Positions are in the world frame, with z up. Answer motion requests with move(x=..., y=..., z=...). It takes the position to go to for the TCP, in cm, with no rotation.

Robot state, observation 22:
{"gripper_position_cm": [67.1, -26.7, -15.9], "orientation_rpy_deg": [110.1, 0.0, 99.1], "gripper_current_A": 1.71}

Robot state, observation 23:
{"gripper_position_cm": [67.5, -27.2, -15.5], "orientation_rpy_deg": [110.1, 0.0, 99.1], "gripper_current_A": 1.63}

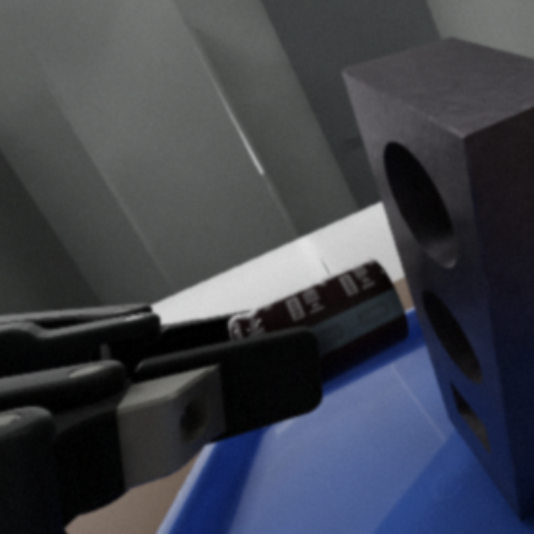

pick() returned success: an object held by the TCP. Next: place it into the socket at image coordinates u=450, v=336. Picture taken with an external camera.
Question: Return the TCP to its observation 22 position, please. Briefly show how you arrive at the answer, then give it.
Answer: Now at [67.5, -27.2, -15.5]
Move by [-0.4, 0.5, -0.4]
x: 67.5 - 0.4 = 67.1
y: -27.2 + 0.5 = -26.7
z: -15.5 - 0.4 = -15.9
Answer: move(x=67.1, y=-26.7, z=-15.9)
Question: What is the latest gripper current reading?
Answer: 1.63 A
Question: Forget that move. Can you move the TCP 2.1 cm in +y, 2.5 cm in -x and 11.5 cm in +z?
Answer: move(x=65.0, y=-25.1, z=-4.0)
